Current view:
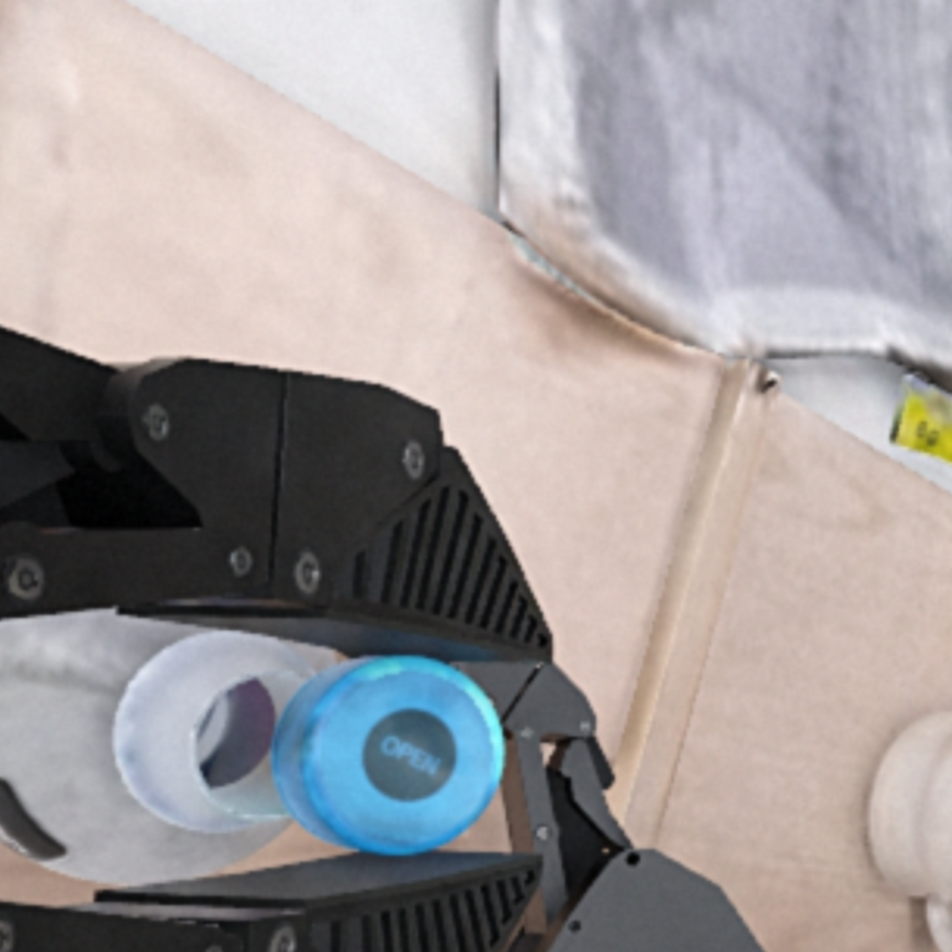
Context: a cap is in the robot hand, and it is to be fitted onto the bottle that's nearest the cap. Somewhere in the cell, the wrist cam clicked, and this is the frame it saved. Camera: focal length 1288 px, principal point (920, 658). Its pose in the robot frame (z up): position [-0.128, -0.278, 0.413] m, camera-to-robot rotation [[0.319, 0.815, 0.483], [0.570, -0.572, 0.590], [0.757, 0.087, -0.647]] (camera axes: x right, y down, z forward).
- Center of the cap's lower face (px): (374, 753)
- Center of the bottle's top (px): (270, 743)
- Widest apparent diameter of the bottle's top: 169 px
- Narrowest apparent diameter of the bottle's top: 152 px
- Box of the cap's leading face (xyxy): [270, 657, 469, 849]
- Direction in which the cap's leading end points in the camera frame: [-0.64, 0.04, 0.76]
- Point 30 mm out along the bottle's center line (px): (361, 771)
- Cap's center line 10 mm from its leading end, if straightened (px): (405, 761)
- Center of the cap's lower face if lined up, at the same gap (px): (291, 750)
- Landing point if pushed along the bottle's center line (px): (352, 746)
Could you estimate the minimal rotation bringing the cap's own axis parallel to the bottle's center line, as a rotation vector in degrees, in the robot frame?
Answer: [-4, 11, 0]
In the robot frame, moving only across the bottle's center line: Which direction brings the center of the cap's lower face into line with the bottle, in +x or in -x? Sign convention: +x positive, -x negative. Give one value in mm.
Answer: -8.5
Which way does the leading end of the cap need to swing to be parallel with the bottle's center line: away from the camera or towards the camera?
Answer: Towards
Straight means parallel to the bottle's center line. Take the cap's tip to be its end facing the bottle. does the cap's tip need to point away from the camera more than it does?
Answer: no
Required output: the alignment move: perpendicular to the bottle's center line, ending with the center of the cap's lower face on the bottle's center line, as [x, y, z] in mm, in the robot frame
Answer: [-8.5, -10.1, 0.0]
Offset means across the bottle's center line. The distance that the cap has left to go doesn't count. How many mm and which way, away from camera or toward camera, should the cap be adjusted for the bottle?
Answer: 12.8 mm toward the camera.
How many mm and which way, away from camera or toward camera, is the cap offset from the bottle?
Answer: 12.8 mm away from the camera.
